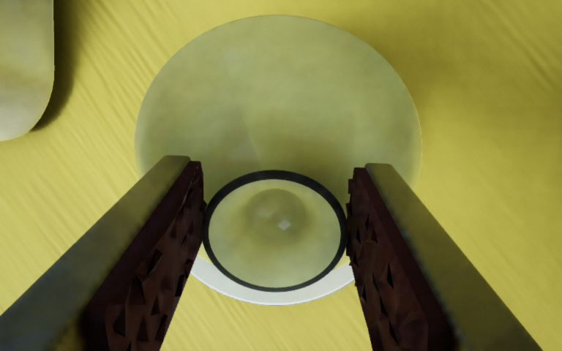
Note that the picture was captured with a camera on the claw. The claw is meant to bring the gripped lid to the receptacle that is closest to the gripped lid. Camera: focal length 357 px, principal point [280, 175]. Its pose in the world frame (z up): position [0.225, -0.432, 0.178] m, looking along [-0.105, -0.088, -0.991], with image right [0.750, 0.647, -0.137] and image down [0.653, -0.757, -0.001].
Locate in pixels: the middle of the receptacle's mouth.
[269, 170]
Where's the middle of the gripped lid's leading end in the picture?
[277, 167]
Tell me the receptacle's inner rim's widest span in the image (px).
259
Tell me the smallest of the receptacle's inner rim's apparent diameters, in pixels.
253
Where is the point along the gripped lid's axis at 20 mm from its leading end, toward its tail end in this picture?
[275, 207]
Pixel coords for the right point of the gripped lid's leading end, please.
[419, 160]
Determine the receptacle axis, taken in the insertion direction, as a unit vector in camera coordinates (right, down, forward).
[0.14, 0.00, 0.99]
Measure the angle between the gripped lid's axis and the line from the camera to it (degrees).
25
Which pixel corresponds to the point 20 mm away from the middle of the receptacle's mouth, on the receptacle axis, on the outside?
[257, 169]
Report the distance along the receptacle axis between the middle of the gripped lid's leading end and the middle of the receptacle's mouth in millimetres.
Unclear when looking along the axis: roughly 15 to 27 mm. A look from the side would settle it.
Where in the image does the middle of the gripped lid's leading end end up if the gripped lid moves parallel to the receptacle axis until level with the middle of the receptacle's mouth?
[287, 169]
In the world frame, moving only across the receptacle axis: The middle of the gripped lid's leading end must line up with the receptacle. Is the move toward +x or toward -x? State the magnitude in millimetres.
4.4 mm -x
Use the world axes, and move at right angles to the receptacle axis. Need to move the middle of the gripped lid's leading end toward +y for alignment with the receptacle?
No
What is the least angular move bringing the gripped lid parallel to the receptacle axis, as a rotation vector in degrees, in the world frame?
[-16, -22, 0]
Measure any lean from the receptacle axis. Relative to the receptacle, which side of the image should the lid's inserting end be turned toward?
Right
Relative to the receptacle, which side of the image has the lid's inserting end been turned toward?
Left
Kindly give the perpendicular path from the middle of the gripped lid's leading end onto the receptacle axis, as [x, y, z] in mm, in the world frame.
[-4.4, -4.2, 0.0]
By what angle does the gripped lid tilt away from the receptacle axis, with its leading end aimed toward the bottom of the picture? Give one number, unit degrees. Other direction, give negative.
-27
